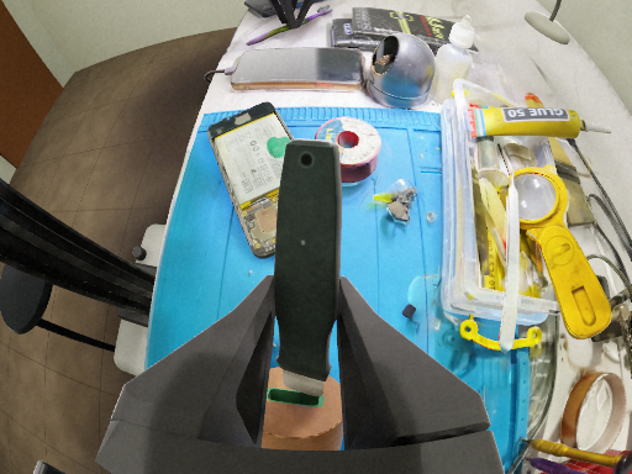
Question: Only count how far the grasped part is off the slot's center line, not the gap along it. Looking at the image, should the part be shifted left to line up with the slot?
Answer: Yes
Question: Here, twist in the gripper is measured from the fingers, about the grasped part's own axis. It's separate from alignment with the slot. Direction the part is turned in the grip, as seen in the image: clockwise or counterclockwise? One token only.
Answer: clockwise
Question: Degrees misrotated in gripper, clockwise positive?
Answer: +20°
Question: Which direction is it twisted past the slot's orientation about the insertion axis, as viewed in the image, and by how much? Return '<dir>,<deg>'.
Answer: clockwise,13
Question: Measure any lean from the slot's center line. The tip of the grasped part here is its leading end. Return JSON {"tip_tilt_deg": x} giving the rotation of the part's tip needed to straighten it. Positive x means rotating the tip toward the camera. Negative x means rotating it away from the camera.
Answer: {"tip_tilt_deg": 11}
